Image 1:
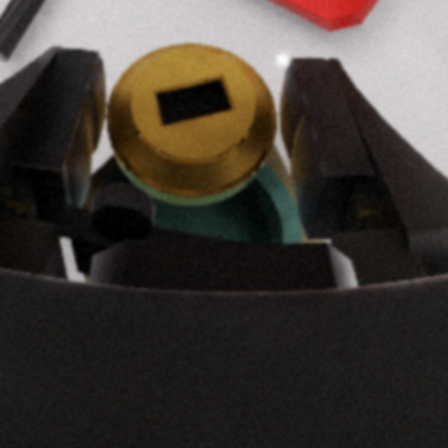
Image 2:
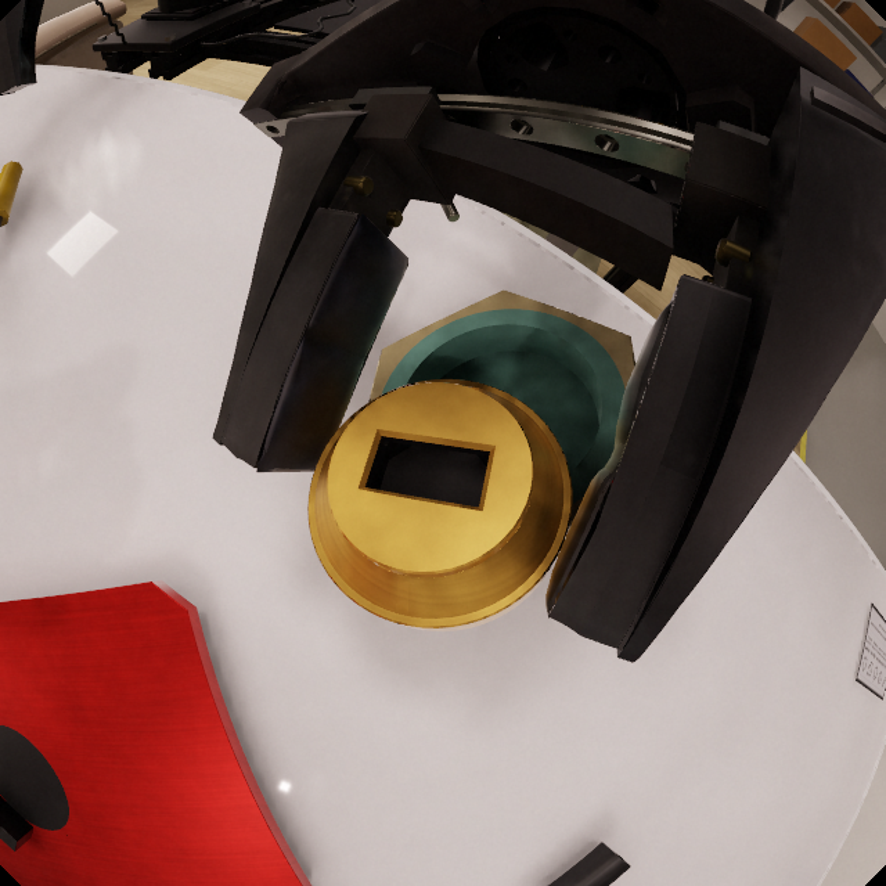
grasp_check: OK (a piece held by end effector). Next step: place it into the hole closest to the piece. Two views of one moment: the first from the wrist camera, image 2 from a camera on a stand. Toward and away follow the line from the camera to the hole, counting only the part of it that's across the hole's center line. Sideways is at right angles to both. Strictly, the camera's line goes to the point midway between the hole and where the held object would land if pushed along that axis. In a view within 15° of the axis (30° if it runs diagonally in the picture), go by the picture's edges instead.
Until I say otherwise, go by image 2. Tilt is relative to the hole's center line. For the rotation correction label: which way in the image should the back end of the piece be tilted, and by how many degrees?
Left, 7°
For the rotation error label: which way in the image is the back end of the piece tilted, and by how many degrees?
Right, 7°
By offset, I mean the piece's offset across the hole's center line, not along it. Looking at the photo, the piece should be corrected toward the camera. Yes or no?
No
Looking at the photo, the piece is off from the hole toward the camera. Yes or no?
Yes
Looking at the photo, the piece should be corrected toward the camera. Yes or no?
No
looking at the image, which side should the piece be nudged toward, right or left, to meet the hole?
right
